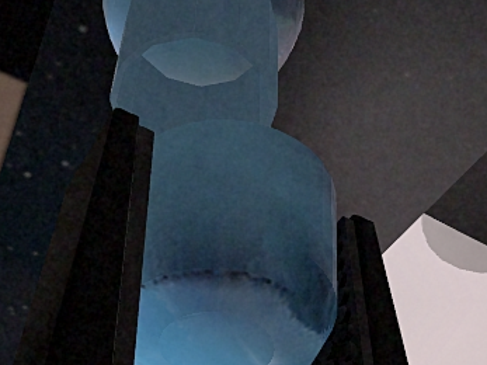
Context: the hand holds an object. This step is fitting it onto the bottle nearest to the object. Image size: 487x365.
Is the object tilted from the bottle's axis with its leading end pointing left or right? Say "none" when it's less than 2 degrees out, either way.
none

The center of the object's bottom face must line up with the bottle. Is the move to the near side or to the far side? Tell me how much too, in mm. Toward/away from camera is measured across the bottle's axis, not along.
near side, 2 mm

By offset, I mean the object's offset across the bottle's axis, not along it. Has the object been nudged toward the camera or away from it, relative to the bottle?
Away from it

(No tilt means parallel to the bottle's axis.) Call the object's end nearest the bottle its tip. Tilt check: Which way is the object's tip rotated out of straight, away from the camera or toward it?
The tip is rotated 5.2° toward the camera.

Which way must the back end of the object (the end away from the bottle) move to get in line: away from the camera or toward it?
Toward it
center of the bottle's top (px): (193, 104)
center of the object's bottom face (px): (227, 201)
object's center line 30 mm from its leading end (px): (217, 335)
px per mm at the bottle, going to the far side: 4.2
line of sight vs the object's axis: 45.3 degrees
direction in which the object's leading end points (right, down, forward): [0.04, -0.72, 0.69]
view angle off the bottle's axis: 35.0 degrees
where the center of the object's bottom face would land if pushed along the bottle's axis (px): (232, 115)
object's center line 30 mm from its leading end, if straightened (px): (221, 324)
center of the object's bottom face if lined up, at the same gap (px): (185, 190)
